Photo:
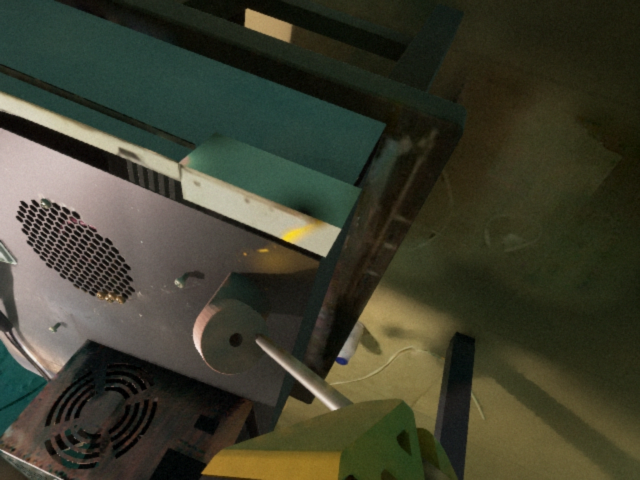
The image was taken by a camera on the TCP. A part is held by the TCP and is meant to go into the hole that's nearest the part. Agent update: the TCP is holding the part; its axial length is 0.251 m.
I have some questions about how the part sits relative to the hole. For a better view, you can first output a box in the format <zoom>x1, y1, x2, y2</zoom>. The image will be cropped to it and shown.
<zoom>200, 280, 300, 380</zoom>
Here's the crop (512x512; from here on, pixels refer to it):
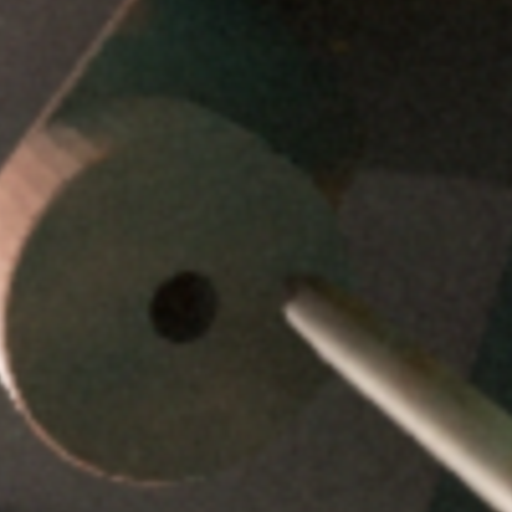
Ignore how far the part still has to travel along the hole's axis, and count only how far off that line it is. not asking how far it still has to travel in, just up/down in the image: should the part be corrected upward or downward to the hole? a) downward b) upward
a
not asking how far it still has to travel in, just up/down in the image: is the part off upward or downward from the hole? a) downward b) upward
b
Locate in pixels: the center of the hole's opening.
(184, 307)
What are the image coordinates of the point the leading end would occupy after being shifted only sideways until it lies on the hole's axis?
(190, 313)
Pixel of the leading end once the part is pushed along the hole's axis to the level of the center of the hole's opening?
(280, 277)
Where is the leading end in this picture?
(287, 282)
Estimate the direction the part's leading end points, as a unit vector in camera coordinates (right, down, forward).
[-0.44, -0.05, 0.89]
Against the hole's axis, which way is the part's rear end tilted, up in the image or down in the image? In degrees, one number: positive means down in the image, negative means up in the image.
1
